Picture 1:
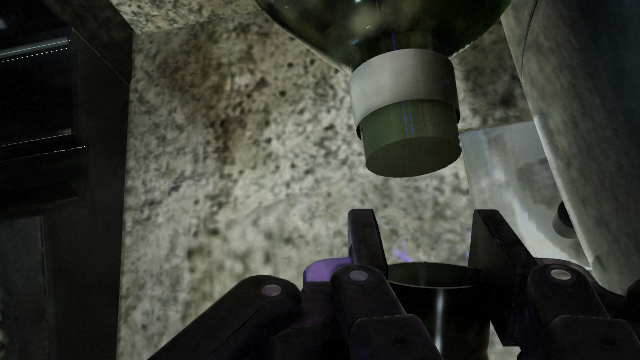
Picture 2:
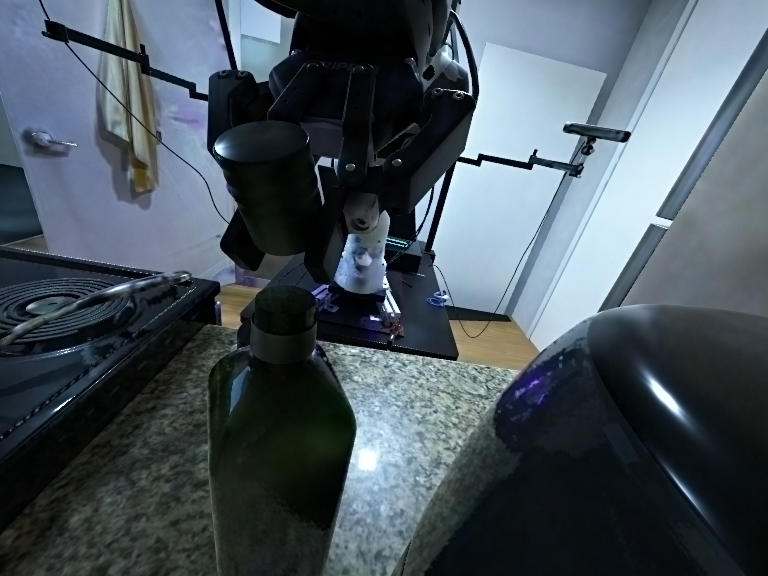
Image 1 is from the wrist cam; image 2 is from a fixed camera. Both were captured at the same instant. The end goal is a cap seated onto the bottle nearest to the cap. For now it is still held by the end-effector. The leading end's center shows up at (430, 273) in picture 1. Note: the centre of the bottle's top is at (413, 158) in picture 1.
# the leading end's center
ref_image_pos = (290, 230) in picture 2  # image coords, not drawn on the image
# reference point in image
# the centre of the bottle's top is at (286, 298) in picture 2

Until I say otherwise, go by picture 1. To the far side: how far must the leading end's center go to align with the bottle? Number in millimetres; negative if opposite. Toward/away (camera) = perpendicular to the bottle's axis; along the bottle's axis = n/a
0
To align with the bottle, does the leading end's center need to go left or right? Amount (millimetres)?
0 mm
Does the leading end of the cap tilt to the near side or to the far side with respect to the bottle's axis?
near side
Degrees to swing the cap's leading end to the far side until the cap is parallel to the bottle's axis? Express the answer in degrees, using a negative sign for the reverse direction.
+26
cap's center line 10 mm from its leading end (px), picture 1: (430, 311)
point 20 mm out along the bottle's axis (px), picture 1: (423, 225)
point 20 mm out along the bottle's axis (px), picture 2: (288, 259)
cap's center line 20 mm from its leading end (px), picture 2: (277, 188)
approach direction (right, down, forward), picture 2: [-0.19, 0.88, 0.42]
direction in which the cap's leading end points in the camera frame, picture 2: [-0.01, 0.63, 0.78]
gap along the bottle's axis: 33 mm
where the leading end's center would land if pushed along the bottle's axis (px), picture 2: (285, 298)
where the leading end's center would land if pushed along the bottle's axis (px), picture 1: (412, 159)
